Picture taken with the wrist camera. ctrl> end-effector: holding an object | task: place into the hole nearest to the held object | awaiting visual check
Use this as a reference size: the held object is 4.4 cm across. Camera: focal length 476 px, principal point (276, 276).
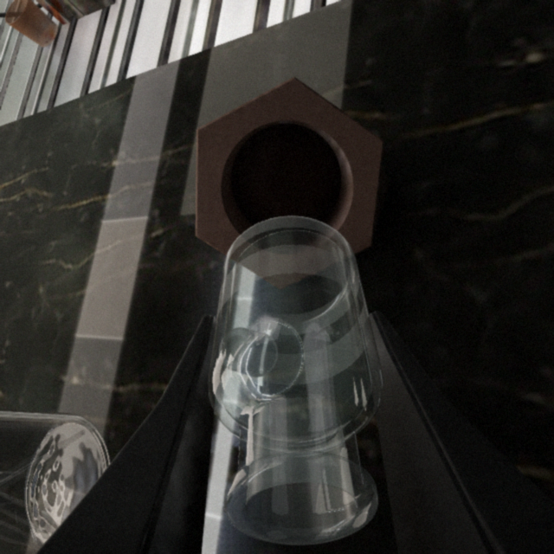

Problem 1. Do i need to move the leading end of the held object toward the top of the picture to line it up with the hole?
Yes

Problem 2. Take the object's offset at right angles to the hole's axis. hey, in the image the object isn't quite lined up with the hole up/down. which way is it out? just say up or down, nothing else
down

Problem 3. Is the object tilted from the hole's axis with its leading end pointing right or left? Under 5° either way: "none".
none

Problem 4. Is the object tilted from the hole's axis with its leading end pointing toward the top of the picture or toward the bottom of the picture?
Up

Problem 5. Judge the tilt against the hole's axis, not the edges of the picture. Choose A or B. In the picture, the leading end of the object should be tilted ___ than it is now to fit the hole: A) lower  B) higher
A
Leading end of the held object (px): (289, 268)
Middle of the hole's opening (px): (287, 190)
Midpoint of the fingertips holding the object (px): (287, 318)
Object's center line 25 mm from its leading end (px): (292, 320)
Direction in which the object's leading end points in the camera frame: [-0.01, -0.62, 0.79]
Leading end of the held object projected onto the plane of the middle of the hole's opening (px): (289, 261)
